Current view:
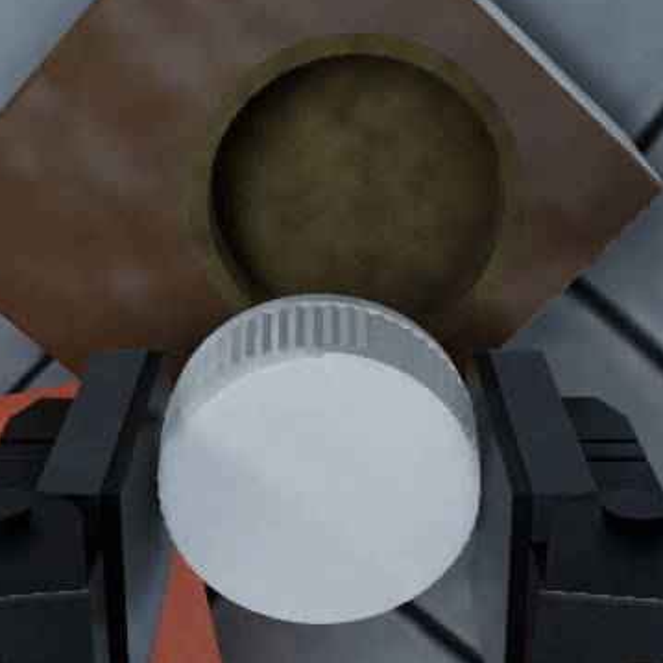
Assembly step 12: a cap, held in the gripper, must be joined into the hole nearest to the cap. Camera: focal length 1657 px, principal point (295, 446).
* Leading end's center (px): (319, 432)
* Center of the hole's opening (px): (356, 204)
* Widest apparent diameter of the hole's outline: 298 px
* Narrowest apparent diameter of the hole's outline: 288 px
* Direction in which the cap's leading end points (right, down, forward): [0.01, -0.48, 0.88]
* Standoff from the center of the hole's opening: 21.1 mm
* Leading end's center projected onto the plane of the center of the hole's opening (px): (320, 355)
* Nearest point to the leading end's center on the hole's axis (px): (360, 264)
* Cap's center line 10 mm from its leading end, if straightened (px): (319, 474)
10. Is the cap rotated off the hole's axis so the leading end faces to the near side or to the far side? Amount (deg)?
Near side, 5.6 deg
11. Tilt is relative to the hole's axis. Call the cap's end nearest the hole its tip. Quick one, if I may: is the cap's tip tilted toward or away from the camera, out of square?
Toward
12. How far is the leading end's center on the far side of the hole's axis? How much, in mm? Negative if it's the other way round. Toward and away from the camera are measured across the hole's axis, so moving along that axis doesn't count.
16.6
